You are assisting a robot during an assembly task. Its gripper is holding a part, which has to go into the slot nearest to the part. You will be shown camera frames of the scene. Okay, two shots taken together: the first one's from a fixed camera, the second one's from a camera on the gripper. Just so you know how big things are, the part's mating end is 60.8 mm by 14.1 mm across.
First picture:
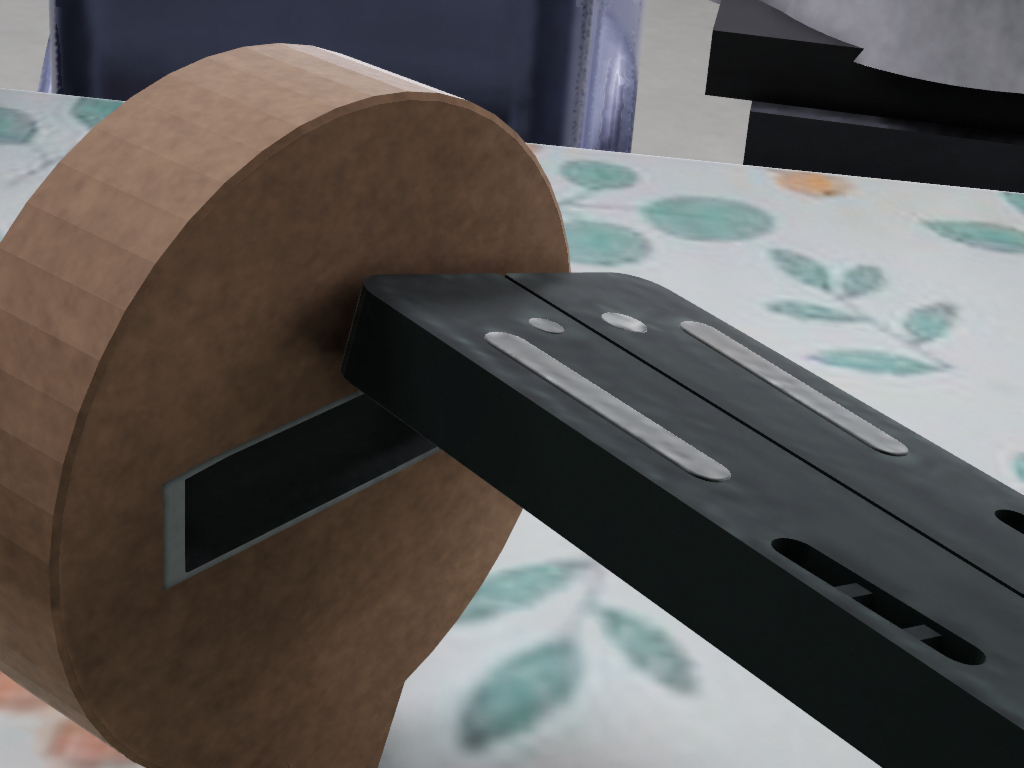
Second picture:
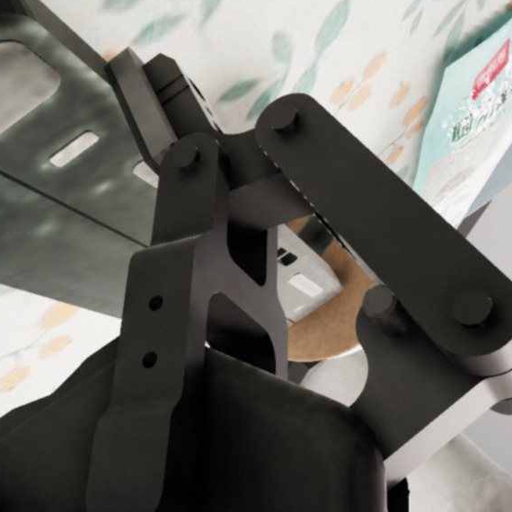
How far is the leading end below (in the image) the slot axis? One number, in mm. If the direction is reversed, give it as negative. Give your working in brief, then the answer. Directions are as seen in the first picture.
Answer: Leading end at [488, 314], slot at [344, 448]
Gap along the axis ≈ 5.7 mm
Pushed straight in, it lands at [459, 302]
Its miss has a component of 181.7 px up in the image
Scale that way ≈ 6.69 px/mm
Offset = 181.7 / 6.69 = 27.2 mm
So: -27.2
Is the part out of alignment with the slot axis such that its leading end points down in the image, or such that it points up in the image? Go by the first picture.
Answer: Up
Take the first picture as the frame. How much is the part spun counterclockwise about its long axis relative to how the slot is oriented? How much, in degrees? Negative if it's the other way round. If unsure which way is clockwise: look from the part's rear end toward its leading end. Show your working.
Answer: Across its leading end, its midline runs from [476, 355] to [500, 273]
Matched to the slot, that would run from [484, 354] to [492, 274]
So it's rolled about 13° clockwise
So: -13
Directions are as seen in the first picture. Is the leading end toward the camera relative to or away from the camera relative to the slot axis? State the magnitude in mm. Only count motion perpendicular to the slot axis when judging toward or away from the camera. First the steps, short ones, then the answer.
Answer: The first picture: leading end at [488, 314], slot at [344, 448]
The second picture: leading end at [288, 311], slot at [300, 254]
Let g be the gap along the axis, d the offset away from the first picture's camera, and s the offset downward in the first picture
s ≈ -27.2 mm
In the first picture it looks 10.0 mm out along the axis: 0.81 g + 0.59 d + 0.03 s = 10.0
In the second picture it looks 0.1 mm out along the axis: 0.35 g + 0.85 d + 0.4 s = 0.1
Solving: g = 5.6 mm, d = 10.6 mm
So: Away, 10.6 mm
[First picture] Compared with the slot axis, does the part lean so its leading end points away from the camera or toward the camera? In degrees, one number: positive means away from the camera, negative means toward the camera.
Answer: 7
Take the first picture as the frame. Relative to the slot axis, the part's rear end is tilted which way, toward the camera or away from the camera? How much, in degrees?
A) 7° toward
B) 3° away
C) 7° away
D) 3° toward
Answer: A
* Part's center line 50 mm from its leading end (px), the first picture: [723, 465]
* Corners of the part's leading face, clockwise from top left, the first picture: [358, 274], [625, 271], [601, 349], [335, 362]
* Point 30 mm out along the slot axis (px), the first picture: [498, 527]
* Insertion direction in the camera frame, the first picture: [-0.76, -0.35, 0.55]
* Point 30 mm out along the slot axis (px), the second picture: [278, 250]
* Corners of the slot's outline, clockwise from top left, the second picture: [328, 198], [350, 218], [272, 310], [252, 289]
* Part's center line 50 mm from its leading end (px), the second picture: [257, 294]
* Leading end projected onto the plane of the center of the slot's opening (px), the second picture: [292, 311]
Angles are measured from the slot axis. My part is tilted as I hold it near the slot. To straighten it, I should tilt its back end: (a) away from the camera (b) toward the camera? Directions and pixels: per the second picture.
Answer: a
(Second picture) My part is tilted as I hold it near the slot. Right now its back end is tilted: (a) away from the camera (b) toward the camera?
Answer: b
